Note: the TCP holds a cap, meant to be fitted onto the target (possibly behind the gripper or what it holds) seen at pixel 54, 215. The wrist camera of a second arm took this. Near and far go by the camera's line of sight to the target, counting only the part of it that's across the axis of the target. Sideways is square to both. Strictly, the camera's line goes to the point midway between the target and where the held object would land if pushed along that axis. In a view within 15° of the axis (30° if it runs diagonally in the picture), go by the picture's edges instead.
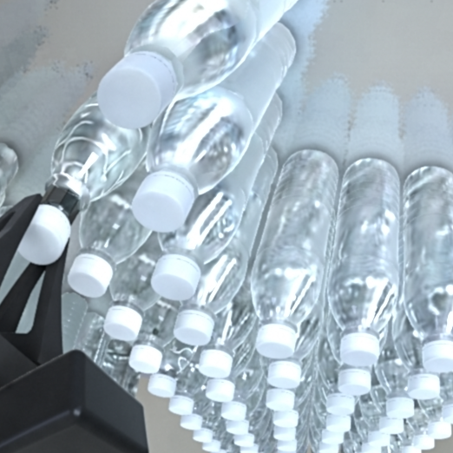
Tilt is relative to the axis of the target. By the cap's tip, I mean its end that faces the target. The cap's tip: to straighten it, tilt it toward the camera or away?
Toward, by 12°.

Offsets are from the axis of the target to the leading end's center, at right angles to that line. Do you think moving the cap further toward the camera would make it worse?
No

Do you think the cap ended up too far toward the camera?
No

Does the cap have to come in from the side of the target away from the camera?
Yes

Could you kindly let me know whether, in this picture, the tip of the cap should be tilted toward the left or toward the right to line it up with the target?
The tip should be tilted toward the right.
